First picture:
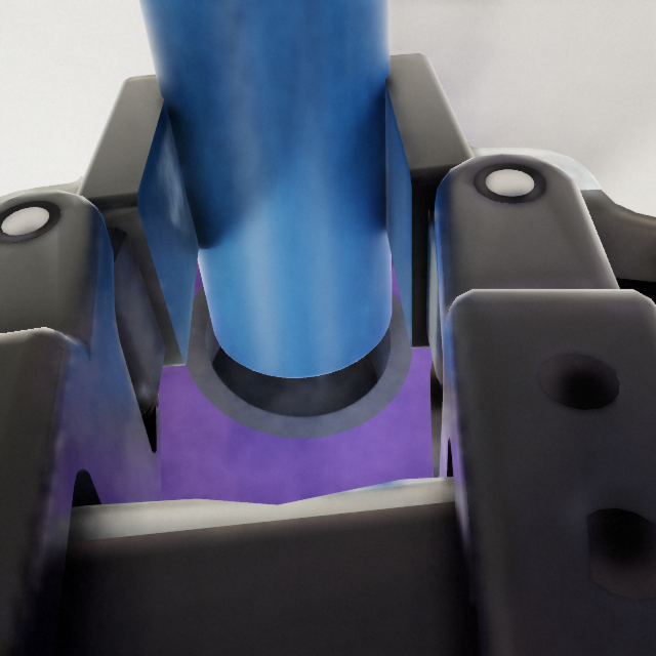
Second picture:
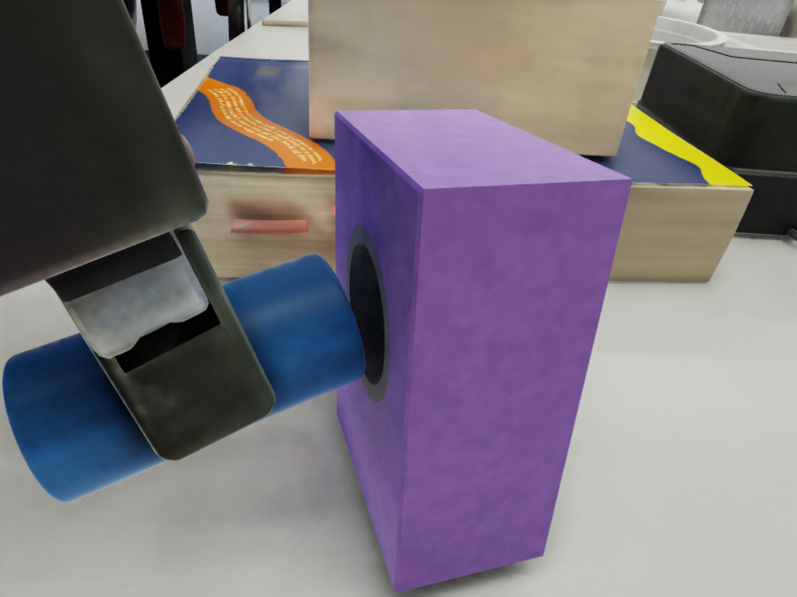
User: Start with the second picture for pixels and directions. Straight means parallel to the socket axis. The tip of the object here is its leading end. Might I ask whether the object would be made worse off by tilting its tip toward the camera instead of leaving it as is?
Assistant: No
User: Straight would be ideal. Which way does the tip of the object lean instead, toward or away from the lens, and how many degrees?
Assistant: Away from the lens, 3°
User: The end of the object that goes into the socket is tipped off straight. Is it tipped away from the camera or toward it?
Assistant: away
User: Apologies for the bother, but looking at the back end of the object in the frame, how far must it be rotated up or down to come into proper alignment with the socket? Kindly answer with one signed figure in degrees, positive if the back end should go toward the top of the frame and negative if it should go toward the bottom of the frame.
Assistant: +14°
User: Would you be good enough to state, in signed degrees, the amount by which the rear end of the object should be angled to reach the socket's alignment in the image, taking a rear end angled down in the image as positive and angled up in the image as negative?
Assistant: -14°
